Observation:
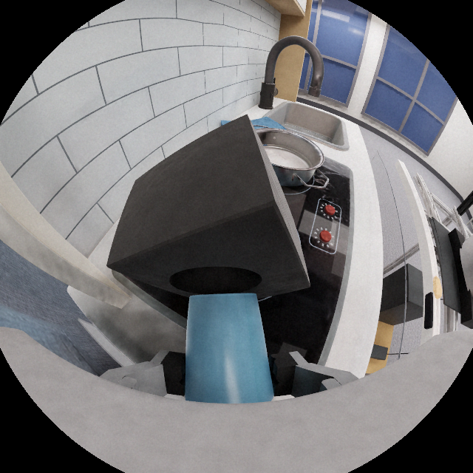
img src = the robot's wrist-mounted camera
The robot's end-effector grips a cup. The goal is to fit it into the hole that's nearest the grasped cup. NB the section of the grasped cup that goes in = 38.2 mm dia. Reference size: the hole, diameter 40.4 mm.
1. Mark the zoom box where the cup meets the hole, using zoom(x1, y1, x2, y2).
zoom(100, 160, 360, 420)
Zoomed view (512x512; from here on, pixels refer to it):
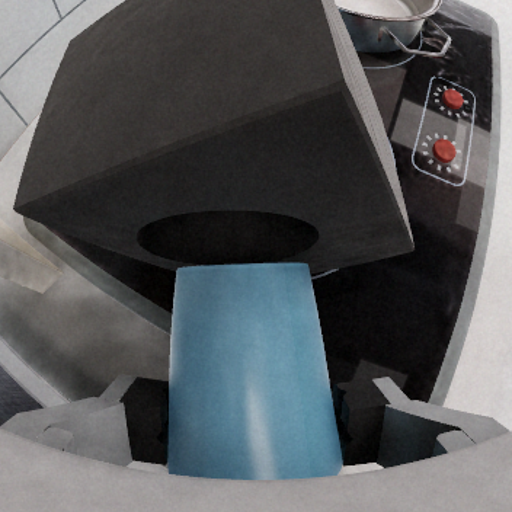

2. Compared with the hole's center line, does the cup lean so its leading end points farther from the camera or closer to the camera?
Closer

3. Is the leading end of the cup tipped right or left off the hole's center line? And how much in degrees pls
0°

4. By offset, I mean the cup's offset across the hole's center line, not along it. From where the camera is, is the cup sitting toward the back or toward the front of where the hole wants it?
back

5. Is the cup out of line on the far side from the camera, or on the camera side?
On the far side from the camera, 9 mm.
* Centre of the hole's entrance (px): (227, 244)
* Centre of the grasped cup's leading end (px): (242, 268)
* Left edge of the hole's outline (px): (139, 244)
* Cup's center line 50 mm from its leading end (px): (254, 457)
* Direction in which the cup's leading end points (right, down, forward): [-0.06, -0.93, 0.37]
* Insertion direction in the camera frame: [-0.07, -0.85, 0.53]
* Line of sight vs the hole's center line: 73°
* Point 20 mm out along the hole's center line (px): (231, 334)
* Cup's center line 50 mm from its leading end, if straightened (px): (255, 470)
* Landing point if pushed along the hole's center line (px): (241, 254)
